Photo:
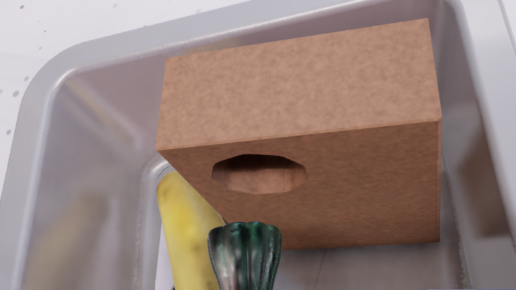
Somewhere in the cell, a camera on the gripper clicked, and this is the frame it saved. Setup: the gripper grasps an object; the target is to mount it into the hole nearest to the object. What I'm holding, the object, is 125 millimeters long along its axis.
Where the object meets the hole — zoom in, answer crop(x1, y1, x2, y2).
crop(130, 90, 330, 290)
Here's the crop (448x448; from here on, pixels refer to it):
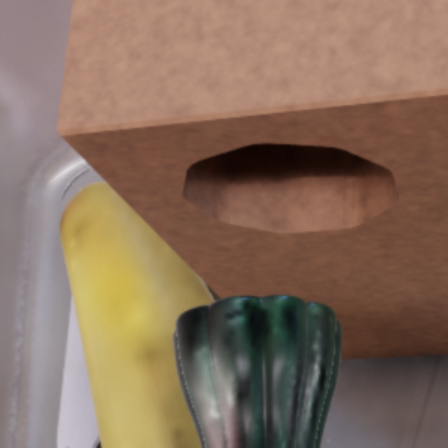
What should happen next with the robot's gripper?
Move the object 3.6 mm right and 11.5 mm closer to the camera. Then push it straight in.
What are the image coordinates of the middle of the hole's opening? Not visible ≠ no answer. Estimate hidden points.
(290, 191)
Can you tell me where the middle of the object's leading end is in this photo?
(258, 316)
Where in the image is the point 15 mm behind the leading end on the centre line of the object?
(255, 426)
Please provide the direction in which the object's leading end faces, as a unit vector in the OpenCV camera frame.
[0.02, -0.89, 0.46]
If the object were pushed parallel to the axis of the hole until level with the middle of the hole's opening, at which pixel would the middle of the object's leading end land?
(262, 223)
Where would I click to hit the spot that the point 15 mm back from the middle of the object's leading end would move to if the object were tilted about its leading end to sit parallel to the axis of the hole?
(254, 426)
